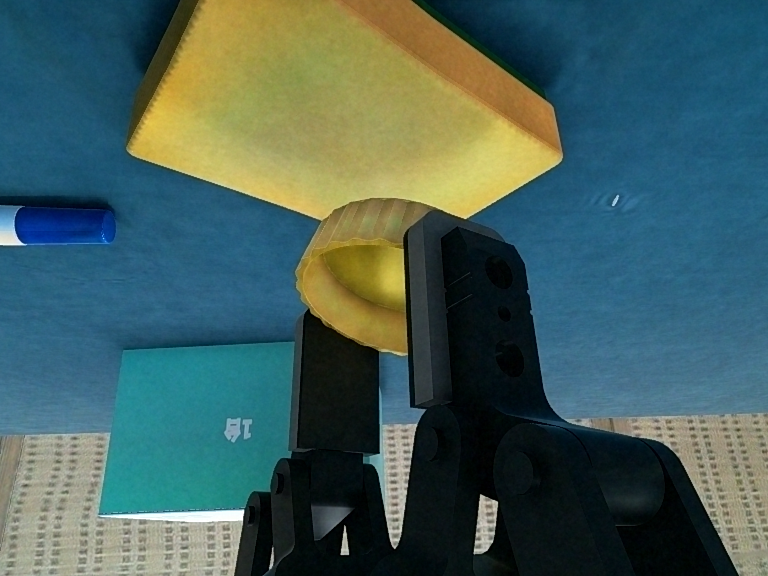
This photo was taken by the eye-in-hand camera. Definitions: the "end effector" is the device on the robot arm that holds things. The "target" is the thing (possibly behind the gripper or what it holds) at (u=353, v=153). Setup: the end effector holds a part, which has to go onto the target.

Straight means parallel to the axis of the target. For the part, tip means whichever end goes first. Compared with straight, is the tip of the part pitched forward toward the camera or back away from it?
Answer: The tip is pitched back away from the camera.

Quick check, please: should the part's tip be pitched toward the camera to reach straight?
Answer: Yes

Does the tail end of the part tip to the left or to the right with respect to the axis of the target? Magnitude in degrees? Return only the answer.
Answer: 15° left

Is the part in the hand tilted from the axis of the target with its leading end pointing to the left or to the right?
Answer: right

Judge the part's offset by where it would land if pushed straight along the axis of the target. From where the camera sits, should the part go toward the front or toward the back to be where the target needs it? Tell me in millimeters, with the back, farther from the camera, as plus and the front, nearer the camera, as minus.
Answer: -4.2 mm

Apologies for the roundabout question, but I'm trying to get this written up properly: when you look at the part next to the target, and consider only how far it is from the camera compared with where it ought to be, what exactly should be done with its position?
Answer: Move it closer to the camera

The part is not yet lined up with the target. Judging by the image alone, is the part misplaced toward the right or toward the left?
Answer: Toward the right

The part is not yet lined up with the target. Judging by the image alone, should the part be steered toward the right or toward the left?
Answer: Toward the left

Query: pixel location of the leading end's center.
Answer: (404, 259)

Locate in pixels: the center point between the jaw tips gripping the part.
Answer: (389, 295)

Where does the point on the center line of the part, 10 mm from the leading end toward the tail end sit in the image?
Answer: (395, 291)

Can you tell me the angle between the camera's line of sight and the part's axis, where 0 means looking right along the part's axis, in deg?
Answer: 52

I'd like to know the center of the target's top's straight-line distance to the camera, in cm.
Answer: 14.9 cm

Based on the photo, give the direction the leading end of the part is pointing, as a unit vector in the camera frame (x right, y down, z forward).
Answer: [0.23, -0.79, 0.56]

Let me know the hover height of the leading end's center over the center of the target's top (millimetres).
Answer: 29.9

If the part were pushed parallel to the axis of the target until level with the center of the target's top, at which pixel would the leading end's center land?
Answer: (399, 161)

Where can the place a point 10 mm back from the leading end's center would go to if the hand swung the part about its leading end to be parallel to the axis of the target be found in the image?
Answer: (406, 296)

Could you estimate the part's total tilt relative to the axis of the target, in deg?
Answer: 19
